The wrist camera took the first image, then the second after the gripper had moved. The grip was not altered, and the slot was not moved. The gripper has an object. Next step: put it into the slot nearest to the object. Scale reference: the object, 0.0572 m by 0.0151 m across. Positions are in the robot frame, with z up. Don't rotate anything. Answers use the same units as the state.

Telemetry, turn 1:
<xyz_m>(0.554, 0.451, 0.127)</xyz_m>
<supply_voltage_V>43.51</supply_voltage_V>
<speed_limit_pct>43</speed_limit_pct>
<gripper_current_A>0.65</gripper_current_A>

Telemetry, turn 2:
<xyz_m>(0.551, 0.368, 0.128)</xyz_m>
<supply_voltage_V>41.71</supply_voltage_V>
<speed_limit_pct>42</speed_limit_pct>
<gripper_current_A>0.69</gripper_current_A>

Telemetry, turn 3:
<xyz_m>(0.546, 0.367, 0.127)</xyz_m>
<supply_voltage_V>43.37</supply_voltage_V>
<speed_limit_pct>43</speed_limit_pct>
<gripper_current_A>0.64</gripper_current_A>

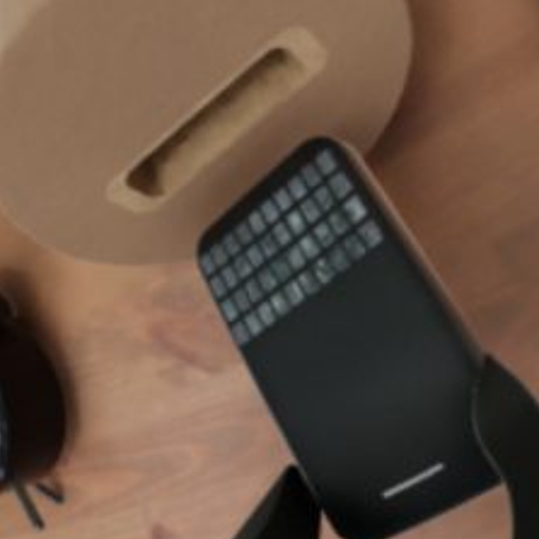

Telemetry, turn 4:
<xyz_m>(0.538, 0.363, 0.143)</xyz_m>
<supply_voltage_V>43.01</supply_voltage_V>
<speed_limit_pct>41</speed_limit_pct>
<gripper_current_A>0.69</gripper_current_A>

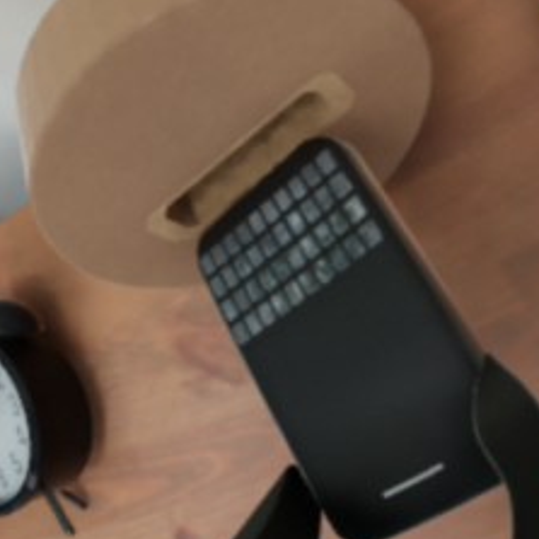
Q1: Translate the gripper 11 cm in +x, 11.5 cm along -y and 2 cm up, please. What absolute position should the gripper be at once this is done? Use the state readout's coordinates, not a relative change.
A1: (0.648, 0.248, 0.163)
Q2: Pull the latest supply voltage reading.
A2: 43.01 V
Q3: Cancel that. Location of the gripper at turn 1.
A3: (0.554, 0.451, 0.127)
